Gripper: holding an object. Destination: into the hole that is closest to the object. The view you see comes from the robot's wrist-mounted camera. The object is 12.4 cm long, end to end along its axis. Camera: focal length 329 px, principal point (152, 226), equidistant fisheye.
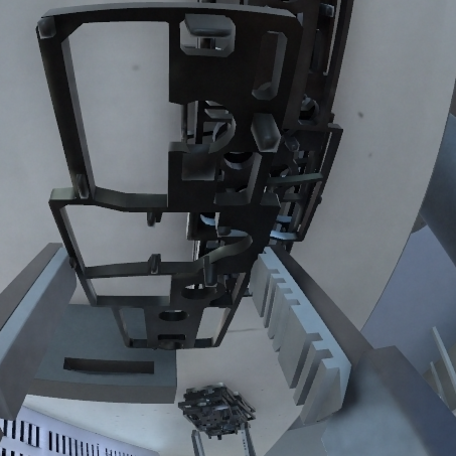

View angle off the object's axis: 17 deg

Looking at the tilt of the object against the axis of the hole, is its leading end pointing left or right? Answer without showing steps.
Right

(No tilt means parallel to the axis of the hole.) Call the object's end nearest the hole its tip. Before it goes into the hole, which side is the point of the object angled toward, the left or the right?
It's angled toward the right.
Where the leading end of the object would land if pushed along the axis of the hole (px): (170, 362)
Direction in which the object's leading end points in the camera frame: [0.03, 0.62, 0.78]
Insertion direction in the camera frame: [0.00, 0.74, 0.68]
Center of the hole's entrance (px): (108, 367)

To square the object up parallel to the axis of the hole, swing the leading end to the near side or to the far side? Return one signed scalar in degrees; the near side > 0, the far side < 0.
9

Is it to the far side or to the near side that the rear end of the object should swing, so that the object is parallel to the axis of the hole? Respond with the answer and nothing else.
Far side
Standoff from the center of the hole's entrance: 17.5 mm
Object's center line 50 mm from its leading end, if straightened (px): (179, 270)
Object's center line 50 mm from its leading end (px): (176, 293)
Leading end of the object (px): (172, 346)
